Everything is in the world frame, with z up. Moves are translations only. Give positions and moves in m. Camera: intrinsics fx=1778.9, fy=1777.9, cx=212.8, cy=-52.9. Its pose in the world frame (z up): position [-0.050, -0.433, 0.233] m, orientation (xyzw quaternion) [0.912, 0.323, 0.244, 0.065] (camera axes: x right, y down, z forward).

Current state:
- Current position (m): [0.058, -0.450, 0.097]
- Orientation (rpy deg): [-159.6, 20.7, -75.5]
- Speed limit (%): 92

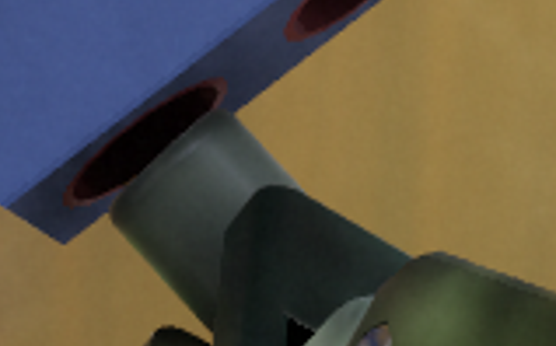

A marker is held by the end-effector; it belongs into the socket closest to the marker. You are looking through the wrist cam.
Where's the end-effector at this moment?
[0.058, -0.450, 0.097]
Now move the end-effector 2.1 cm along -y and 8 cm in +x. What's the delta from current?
[0.080, -0.021, 0.000]
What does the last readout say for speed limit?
92%
